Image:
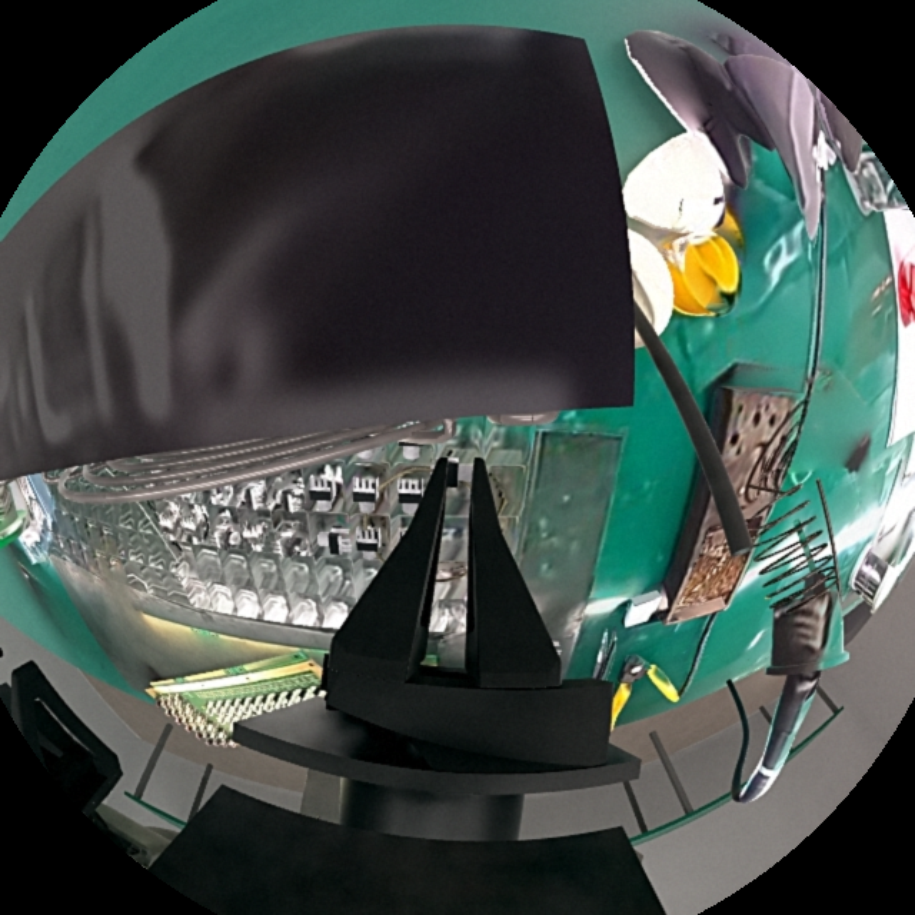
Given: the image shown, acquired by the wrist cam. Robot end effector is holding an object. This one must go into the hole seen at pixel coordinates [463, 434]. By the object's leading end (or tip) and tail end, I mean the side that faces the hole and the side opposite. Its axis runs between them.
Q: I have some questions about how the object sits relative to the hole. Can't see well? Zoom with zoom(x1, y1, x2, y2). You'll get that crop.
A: zoom(320, 370, 540, 590)
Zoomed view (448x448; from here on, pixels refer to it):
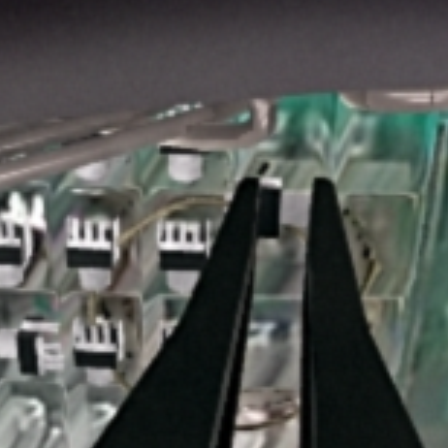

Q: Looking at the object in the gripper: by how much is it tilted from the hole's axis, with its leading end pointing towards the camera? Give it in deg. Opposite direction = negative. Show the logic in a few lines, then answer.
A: Leading end at (269, 202)
10 mm back along its center line: (267, 213)
If it were straight, that would be at (271, 221)
The difference has a component of 8.5 px towards the camera
At about 5.05 px/mm, that's 8.5 / 5.05 = 1.7 mm
Its tail end leans asin(1.7 / 10) = 10° that way, so its leading end points away from the camera
So: -10

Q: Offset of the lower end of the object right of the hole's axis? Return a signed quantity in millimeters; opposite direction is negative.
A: -7.2

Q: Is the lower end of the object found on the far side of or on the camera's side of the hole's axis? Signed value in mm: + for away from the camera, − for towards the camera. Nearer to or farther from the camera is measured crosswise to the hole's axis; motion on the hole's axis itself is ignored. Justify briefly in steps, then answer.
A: Leading end at (269, 202), hole at (291, 130)
Gap along the axis ≈ 3.9 mm
Pushed straight in, it lands at (268, 195)
Its miss has a component of 58.3 px away from the camera
Scale that way ≈ 4.78 px/mm
Offset = 58.3 / 4.78 = 12.2 mm
So: 12.2
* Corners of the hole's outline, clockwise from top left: (248, 69), (342, 75), (331, 189), (241, 184)
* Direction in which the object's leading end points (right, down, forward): [0.02, -0.17, 0.98]
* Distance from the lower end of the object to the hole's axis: 14.1 mm
